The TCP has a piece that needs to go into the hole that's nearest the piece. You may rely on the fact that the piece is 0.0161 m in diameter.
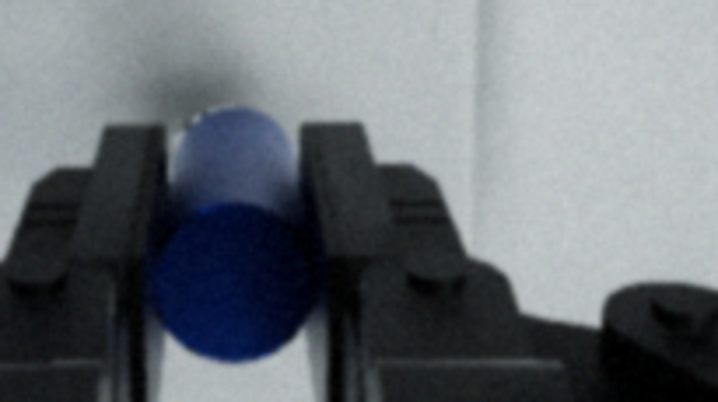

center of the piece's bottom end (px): (235, 166)
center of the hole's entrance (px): (232, 166)
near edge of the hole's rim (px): (244, 107)
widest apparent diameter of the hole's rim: 124 px
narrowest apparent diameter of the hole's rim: 117 px
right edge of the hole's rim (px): (293, 179)
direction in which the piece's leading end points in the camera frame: [0.03, -0.12, 0.99]
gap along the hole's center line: 10.1 mm
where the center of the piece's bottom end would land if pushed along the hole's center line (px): (240, 142)
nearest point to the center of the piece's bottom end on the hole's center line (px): (227, 191)
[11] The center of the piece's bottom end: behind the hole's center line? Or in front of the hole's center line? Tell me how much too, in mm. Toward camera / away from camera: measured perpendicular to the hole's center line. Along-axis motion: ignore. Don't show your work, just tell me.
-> 3.6 mm in front
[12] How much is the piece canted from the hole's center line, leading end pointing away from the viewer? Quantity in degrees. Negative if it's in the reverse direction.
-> 6
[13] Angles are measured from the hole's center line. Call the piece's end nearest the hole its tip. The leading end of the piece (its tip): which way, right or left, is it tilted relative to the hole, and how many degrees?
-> Left, 2°
